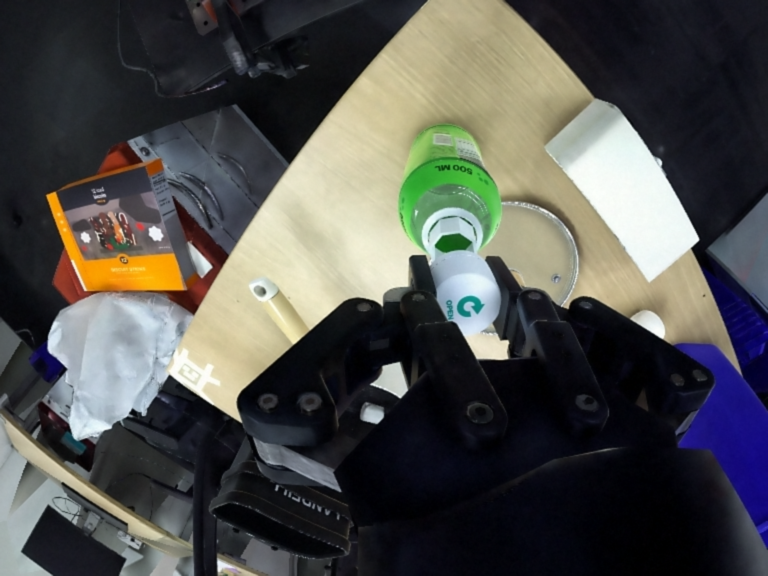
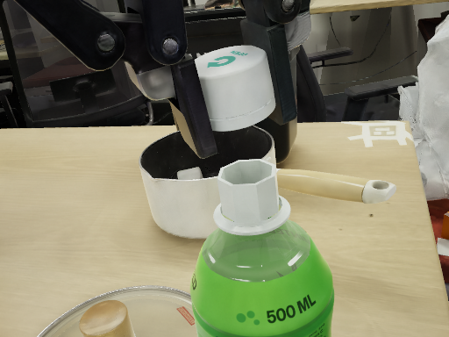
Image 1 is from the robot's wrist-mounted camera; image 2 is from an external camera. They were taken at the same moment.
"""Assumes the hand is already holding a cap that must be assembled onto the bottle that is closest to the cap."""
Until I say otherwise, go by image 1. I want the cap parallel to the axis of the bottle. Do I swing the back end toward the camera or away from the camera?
Away
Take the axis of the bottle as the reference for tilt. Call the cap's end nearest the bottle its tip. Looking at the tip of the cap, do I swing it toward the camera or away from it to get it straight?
Toward
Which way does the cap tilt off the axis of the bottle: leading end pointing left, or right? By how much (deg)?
8° left
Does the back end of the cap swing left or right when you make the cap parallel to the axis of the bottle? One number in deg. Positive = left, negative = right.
8
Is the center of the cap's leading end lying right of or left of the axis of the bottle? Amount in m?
0.001 m right
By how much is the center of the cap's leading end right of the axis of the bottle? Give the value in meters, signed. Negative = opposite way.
0.001
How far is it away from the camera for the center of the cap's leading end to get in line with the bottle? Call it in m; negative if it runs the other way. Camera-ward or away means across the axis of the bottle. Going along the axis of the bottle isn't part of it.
0.000
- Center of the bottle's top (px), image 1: [453, 252]
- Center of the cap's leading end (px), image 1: [457, 281]
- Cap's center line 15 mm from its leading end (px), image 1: [463, 299]
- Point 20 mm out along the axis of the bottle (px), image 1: [455, 273]
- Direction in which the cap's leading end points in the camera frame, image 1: [0.00, -0.50, 0.86]
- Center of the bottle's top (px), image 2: [246, 171]
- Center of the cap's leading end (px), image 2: [236, 112]
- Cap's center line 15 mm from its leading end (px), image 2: [228, 74]
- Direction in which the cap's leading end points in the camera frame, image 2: [0.22, 0.83, 0.52]
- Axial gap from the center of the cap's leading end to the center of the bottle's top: 0.025 m
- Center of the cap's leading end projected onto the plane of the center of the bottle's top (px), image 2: [244, 172]
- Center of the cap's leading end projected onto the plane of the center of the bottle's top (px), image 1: [455, 253]
